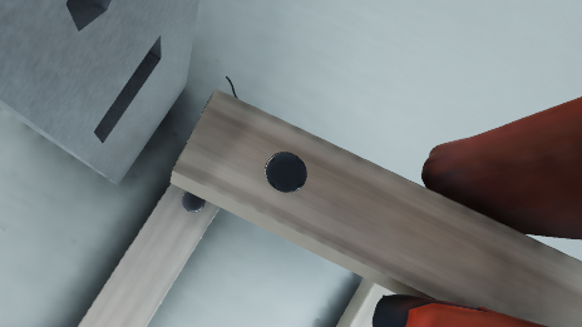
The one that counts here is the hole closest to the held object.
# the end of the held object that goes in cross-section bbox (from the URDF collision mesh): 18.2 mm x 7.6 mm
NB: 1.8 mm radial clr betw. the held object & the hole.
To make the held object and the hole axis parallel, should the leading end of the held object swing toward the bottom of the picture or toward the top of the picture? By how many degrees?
8 degrees up
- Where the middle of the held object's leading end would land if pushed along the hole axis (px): (125, 91)

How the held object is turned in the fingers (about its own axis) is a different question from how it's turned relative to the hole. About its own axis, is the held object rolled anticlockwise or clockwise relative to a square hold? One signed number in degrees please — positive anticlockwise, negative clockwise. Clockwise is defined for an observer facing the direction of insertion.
-2

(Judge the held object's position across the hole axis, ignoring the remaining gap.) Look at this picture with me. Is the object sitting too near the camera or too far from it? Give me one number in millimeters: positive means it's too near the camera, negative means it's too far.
+2.9 mm

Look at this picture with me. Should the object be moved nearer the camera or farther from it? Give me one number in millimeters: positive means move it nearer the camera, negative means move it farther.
-2.9 mm
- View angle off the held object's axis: 85 degrees
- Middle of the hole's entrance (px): (129, 92)

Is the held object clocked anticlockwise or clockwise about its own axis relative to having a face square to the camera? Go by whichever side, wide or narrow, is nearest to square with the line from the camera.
Clockwise
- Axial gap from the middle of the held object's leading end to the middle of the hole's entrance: 14.9 mm

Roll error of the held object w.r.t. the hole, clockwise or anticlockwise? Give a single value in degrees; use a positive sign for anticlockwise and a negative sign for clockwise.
-11

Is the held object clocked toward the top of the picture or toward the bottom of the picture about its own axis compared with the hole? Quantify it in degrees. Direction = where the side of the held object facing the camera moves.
11 degrees up
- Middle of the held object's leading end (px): (191, 135)
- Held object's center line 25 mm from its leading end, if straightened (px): (303, 210)
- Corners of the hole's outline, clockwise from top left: (160, 33), (161, 58), (102, 143), (93, 131)
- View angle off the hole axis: 76 degrees

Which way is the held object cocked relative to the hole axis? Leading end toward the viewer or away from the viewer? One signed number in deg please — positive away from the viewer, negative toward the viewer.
1

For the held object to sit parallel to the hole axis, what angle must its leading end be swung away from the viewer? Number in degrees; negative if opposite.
-1
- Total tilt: 8 degrees
